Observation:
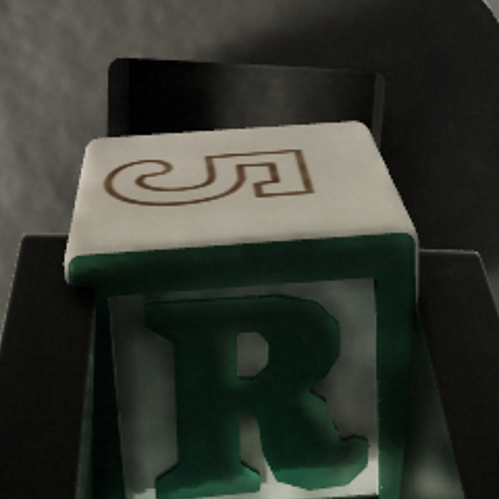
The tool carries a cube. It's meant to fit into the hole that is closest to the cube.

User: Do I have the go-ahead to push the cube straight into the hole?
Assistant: No. Swing the cube's rear end 6 deg left, pivoting on its leading end. Turn it 5 deg clockwise, as seen from its rear end. Shift the cube 3.1 mm closer to the camera. Then push it straight in.
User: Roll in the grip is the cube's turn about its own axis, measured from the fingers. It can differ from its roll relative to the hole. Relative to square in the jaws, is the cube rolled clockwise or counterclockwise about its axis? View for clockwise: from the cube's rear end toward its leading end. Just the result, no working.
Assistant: counterclockwise
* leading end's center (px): (234, 256)
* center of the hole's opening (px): (240, 193)
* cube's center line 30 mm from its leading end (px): (247, 394)
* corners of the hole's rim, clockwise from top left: (106, 56), (386, 71), (367, 322), (104, 307)
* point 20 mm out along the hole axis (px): (229, 261)
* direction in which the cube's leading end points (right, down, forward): [-0.06, -0.31, 0.95]
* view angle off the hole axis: 21 deg
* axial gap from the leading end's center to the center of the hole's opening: 11.4 mm
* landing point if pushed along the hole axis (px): (239, 218)
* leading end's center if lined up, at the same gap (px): (234, 229)
